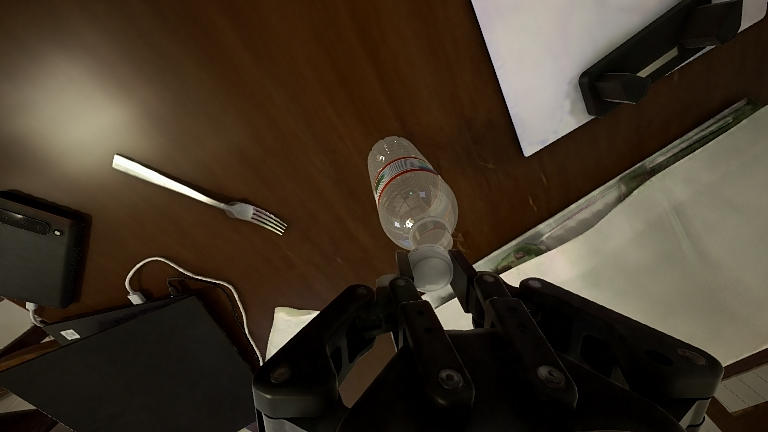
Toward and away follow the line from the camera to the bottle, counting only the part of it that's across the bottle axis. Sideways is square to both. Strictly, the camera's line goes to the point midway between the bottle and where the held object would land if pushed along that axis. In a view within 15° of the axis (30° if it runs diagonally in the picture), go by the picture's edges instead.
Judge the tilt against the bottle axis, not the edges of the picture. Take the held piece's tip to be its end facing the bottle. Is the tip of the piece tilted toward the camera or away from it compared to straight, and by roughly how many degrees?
Away from the camera, 9°

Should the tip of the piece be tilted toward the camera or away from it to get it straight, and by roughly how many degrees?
Toward the camera, 9°

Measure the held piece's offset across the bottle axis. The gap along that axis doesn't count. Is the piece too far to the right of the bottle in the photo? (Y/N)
N

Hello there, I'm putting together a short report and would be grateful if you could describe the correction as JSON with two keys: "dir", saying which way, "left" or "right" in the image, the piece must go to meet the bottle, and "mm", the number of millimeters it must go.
{"dir": "right", "mm": 9}

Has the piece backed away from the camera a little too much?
Yes

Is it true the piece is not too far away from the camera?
No
